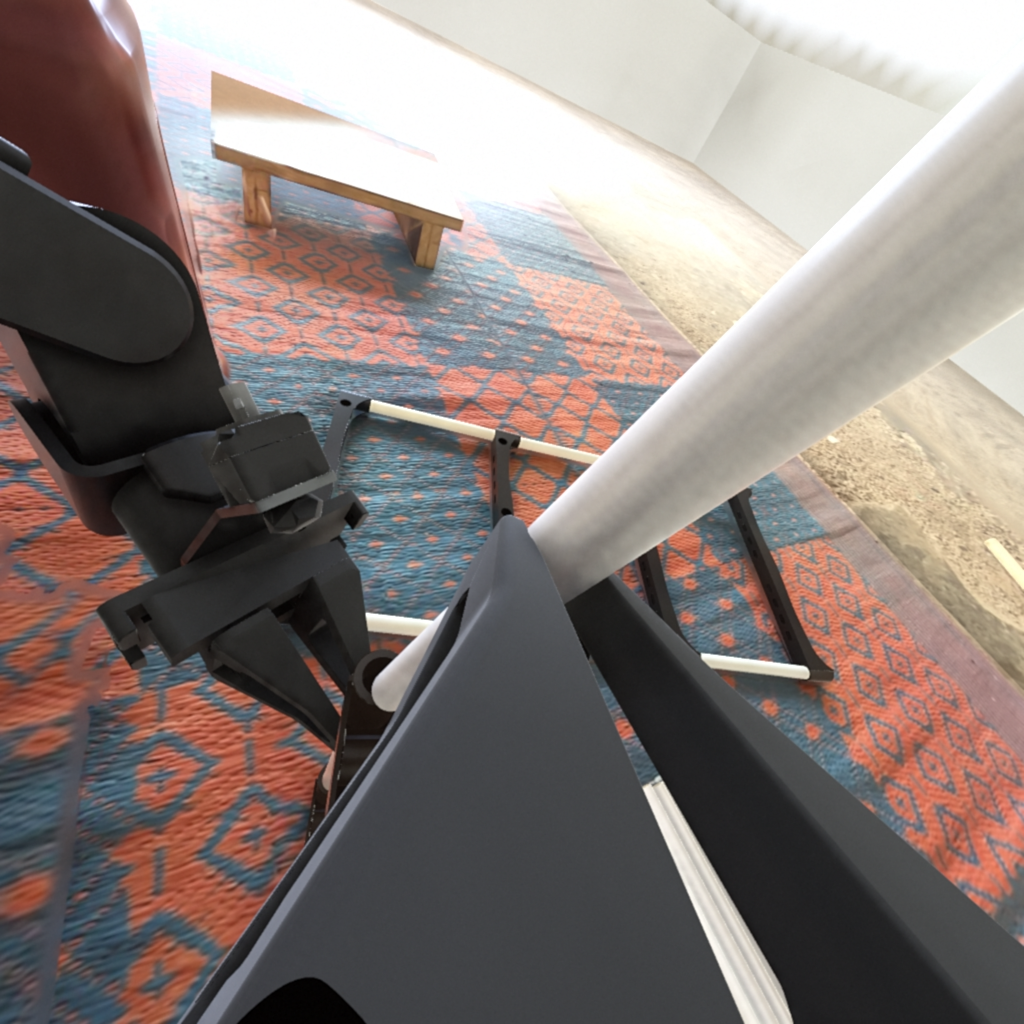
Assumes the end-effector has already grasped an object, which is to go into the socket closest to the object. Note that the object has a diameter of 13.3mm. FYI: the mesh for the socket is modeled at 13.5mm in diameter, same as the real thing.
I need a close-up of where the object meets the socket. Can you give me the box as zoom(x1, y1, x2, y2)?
zoom(320, 640, 440, 760)
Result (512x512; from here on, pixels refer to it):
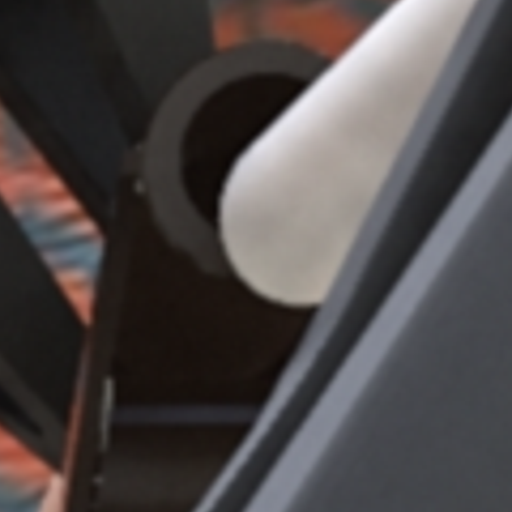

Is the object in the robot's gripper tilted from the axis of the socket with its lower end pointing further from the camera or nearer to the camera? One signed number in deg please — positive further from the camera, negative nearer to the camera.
5

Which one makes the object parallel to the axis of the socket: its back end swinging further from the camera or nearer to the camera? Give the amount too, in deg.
Further, 5°

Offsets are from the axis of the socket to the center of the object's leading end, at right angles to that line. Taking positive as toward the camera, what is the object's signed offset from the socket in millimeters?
+3.7 mm

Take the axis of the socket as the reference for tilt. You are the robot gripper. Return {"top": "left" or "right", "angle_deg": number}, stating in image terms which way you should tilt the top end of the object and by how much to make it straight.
{"top": "left", "angle_deg": 7}

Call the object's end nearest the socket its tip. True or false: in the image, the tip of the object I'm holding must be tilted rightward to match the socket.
True

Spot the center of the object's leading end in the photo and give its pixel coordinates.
x=308, y=212

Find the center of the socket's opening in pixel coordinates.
x=266, y=154

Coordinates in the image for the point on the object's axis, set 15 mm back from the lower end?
x=360, y=170

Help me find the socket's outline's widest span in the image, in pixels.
176 px

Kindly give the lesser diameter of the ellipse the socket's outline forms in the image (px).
166 px

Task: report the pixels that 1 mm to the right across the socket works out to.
12.5

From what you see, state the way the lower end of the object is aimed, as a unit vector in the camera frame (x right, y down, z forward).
[-0.45, 0.49, 0.75]

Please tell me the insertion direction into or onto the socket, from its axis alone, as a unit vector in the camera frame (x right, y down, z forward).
[-0.37, 0.61, 0.70]

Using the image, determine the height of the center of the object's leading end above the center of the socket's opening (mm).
2.9 mm

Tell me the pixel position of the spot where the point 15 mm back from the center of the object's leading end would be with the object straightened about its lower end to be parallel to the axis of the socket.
x=345, y=143

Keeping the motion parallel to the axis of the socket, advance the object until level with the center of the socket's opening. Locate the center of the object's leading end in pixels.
x=301, y=224
